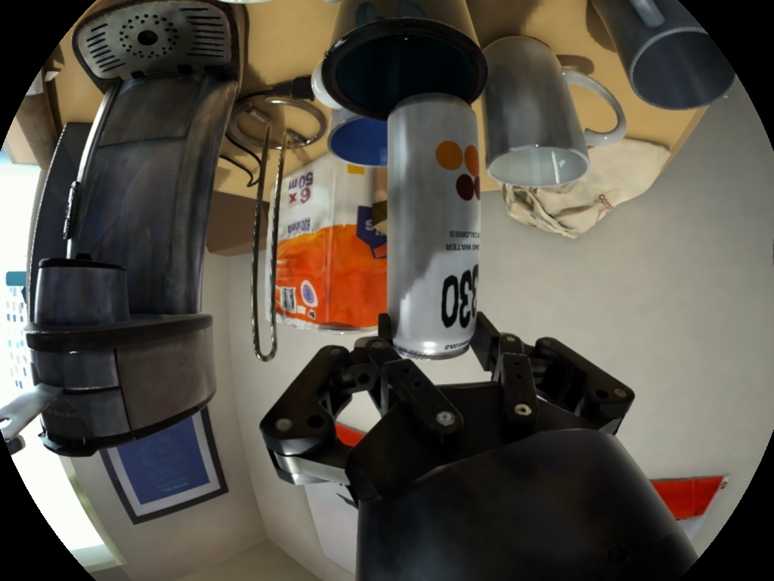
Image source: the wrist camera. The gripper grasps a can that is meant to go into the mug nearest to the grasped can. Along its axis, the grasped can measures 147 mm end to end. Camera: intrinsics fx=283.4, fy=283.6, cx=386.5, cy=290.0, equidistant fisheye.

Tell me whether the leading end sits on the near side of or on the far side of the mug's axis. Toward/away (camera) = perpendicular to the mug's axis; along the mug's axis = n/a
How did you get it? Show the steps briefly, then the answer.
Leading end at (431, 109), mug at (404, 81)
Gap along the axis ≈ 17.7 mm
Pushed straight in, it lands at (430, 88)
Its miss has a component of 7.4 px to the far side
Scale that way ≈ 0.95 px/mm
Offset = 7.4 / 0.95 = 7.8 mm
So: far side
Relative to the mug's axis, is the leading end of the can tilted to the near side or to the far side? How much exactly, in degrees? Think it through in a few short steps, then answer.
If it were straight, the can would be seen about 54° from end-on
It's seen about 63° from end-on
Its back end leans 63 - 54 = 9° to the far side, so its leading end points to the near side
So: near side, 9 degrees
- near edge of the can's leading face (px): (432, 91)
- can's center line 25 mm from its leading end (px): (433, 145)
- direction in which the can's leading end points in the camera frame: [-0.01, -0.99, -0.16]
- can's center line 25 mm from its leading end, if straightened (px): (433, 143)
